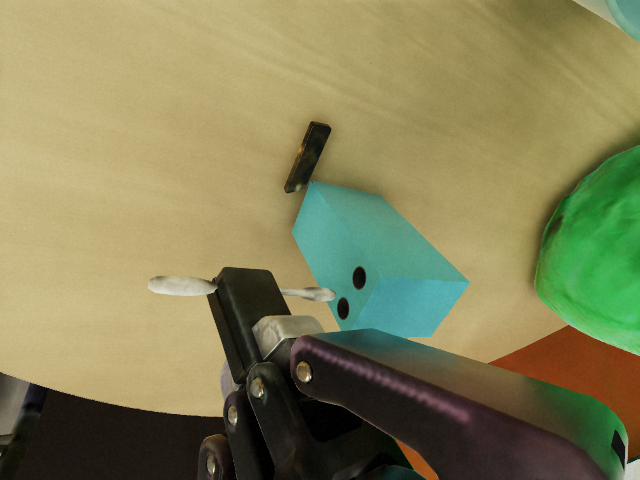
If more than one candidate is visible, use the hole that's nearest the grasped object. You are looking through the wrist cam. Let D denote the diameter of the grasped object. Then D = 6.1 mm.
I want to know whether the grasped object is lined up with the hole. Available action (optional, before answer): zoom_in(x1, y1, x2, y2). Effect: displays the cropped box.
zoom_in(260, 240, 360, 340)
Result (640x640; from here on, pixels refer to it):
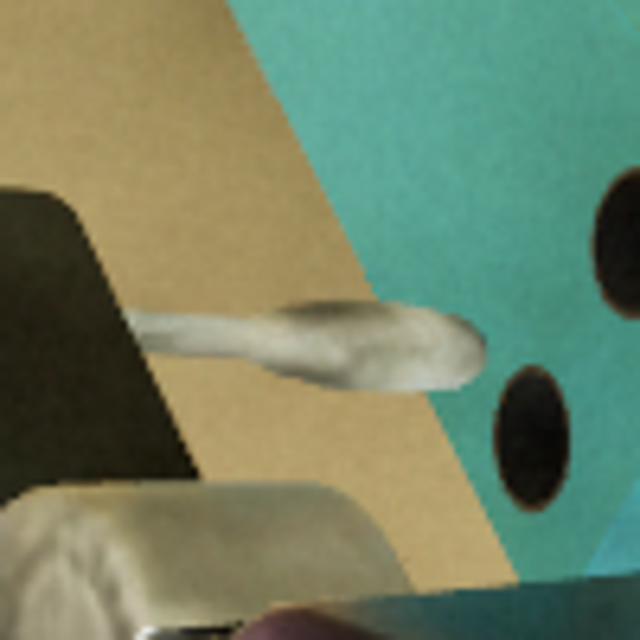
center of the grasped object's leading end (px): (477, 352)
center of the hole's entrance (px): (531, 438)
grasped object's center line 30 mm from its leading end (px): (152, 332)
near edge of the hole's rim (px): (568, 440)
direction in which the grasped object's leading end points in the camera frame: [0.72, 0.16, 0.68]
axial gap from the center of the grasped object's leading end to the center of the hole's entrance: 6 mm
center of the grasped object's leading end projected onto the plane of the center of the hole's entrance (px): (548, 355)

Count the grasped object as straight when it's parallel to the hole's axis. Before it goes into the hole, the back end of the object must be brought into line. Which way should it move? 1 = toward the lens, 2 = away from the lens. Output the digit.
2

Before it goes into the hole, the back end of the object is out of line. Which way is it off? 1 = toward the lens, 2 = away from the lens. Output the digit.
1

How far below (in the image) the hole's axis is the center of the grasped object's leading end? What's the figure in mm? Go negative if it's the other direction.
-6

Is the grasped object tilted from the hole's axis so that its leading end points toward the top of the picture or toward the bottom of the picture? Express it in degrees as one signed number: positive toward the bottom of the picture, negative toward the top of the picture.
1

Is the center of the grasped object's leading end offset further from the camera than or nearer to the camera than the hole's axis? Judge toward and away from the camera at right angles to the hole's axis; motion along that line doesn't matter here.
nearer

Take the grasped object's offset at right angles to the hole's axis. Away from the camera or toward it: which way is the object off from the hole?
toward
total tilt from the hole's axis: 15°
